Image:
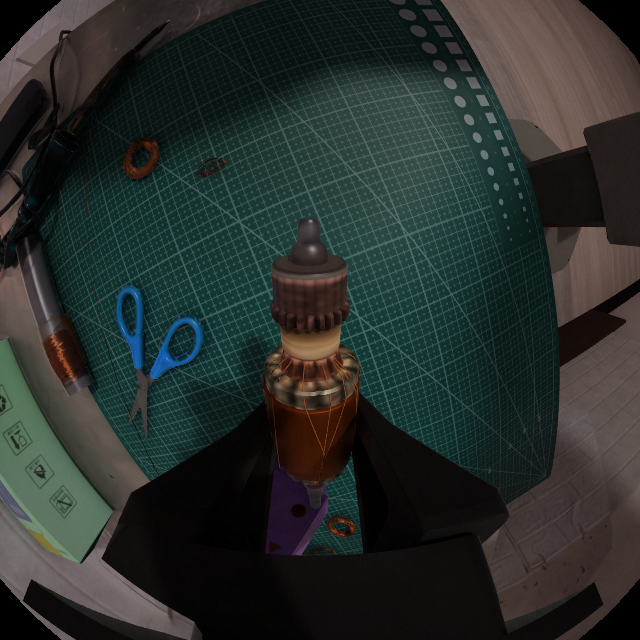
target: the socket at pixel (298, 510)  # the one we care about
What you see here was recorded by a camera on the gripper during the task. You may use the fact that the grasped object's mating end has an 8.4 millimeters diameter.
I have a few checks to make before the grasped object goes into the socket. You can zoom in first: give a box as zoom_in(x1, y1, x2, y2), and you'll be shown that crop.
zoom_in(280, 470, 380, 570)
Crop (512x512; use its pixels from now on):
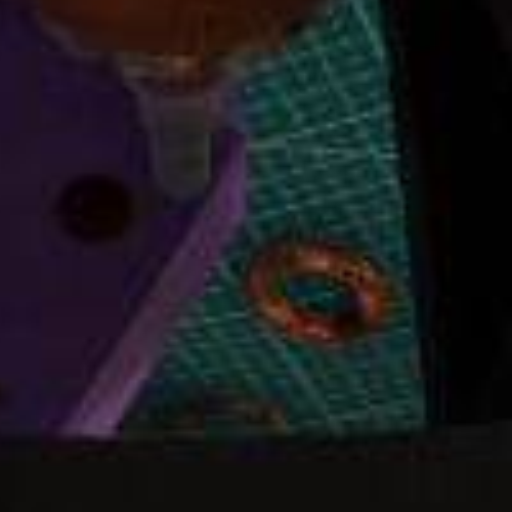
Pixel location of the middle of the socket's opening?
(95, 208)
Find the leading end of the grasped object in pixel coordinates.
(182, 177)
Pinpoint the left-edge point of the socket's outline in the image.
(57, 211)
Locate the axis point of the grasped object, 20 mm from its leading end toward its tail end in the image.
(179, 103)
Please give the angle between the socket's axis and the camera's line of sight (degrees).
20°
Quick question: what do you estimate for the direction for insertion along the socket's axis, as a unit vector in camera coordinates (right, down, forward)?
[0.00, 0.85, 0.52]
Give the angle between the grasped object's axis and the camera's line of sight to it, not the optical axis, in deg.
24°
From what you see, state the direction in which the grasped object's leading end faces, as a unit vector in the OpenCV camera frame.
[0.00, 0.88, 0.48]
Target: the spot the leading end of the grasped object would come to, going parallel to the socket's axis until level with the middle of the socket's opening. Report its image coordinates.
(183, 216)
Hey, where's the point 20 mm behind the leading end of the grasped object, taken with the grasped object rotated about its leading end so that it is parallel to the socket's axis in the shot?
(179, 111)
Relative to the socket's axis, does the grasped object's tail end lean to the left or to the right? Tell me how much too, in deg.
0°
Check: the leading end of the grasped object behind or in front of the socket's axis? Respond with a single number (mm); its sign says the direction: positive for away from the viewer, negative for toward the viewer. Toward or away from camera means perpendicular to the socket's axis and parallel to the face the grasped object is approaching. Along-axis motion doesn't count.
-2.3
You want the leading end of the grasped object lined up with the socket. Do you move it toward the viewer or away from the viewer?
Away
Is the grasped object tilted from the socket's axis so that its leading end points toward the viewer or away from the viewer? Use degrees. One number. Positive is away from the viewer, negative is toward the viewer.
-3
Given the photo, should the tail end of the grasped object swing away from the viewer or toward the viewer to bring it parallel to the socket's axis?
Toward
